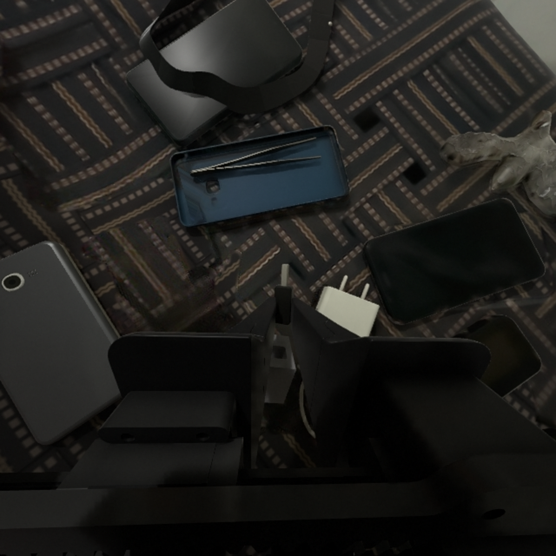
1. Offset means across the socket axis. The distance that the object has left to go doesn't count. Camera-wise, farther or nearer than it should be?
Farther

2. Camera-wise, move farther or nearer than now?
Nearer

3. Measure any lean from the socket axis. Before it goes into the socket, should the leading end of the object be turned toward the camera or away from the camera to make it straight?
away

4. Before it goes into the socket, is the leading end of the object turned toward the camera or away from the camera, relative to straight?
toward

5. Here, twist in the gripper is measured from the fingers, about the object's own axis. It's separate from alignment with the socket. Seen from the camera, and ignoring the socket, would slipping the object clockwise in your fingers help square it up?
No

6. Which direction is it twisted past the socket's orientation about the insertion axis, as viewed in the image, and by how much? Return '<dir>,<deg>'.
clockwise,25

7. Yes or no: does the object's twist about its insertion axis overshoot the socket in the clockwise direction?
Yes

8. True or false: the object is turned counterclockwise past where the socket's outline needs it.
False

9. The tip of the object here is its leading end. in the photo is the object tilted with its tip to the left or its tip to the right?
right

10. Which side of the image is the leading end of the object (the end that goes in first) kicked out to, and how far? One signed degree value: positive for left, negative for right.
-13°

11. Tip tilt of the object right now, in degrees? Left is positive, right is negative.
-13°
